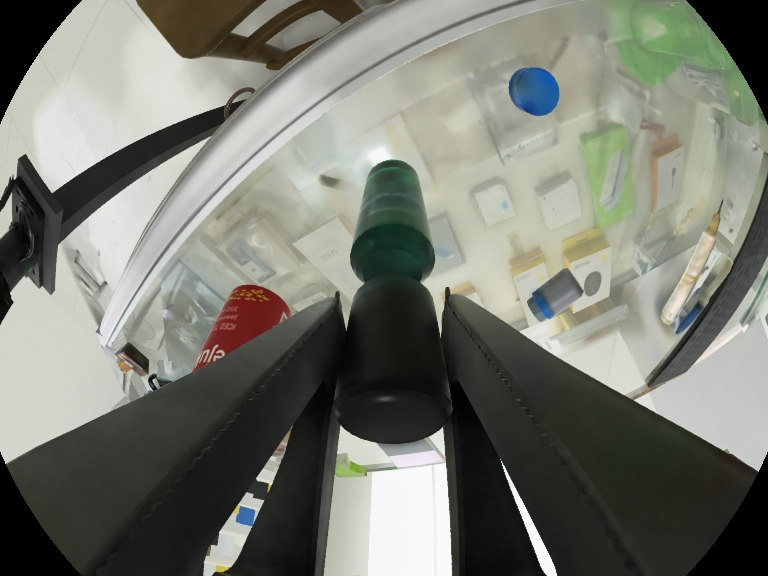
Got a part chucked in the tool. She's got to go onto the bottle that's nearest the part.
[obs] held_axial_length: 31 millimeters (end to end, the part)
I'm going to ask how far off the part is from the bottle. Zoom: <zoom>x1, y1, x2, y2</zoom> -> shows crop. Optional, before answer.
<zoom>220, 130, 550, 460</zoom>
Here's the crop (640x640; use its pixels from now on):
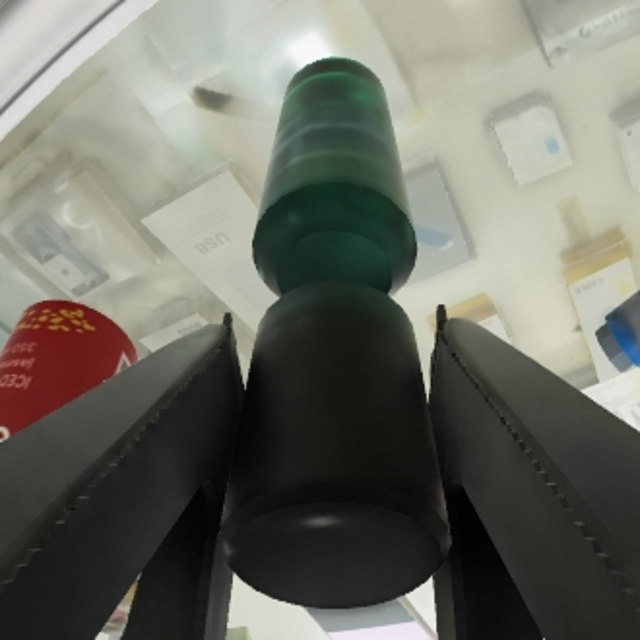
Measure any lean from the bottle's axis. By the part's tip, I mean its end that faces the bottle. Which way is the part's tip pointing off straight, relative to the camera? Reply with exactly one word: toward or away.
away
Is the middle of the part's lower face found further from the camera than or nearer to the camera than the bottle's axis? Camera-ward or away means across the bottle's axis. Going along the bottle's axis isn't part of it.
nearer
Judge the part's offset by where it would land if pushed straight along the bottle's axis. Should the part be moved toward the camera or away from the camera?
away from the camera
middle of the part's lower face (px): (335, 349)
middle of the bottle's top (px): (334, 279)
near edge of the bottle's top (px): (334, 226)
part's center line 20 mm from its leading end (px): (335, 468)
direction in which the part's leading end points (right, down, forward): [0.03, -0.55, 0.84]
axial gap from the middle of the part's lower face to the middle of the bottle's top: 20.5 mm
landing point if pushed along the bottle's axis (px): (335, 254)
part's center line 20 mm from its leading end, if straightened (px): (334, 485)
